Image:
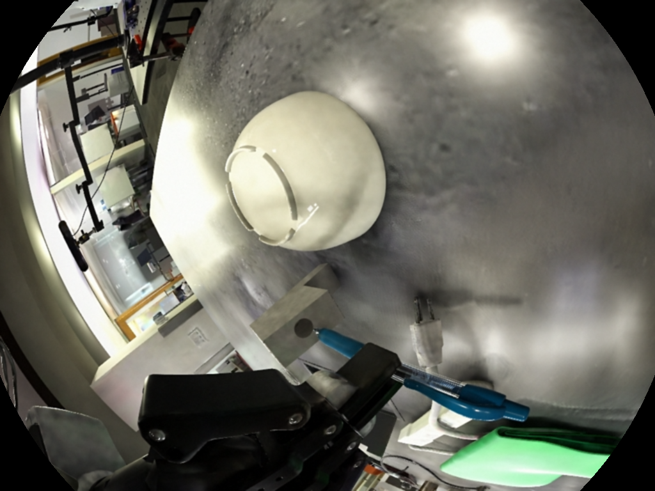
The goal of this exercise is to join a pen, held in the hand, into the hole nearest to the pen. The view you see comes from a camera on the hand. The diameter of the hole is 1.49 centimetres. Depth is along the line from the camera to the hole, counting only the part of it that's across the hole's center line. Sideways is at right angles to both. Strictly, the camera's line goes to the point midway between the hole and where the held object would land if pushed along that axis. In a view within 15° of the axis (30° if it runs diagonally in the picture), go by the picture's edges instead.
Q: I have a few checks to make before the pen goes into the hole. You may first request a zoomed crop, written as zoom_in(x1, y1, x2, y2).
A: zoom_in(250, 270, 350, 370)
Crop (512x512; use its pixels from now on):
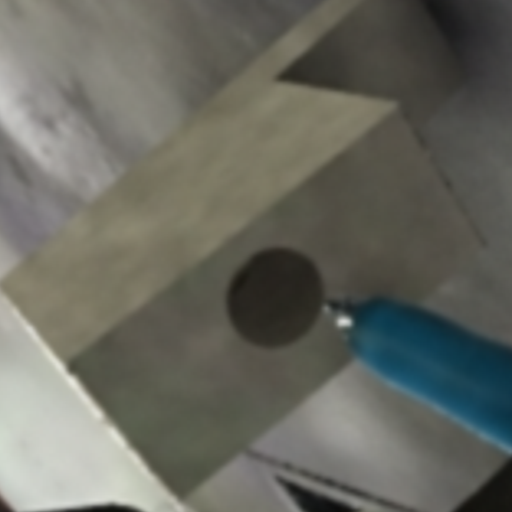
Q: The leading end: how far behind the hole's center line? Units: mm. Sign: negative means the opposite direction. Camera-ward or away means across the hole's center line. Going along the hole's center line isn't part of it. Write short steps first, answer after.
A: Leading end at [331, 305], hole at [276, 298]
Gap along the axis ≈ 5.2 mm
Pushed straight in, it lands at [315, 297]
Its miss has a component of 34.1 px away from the viewer
Scale that way ≈ 6.2 px/mm
Offset = 34.1 / 6.2 = 5.5 mm
Final answer: 5.5
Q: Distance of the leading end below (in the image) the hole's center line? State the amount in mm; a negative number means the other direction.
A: -2.9
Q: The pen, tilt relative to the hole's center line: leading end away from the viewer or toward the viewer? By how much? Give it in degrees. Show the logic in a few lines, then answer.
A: If it were straight, the pen would be seen about 30° from end-on
It's seen about 35° from end-on
Its rear end leans 35 - 30 = 5° away from the viewer, so its leading end points toward the viewer
Final answer: 5° toward
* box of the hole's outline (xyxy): [226, 247, 323, 348]
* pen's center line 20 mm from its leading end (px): [411, 347]
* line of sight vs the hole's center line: 27°
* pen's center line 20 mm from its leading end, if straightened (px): [401, 340]
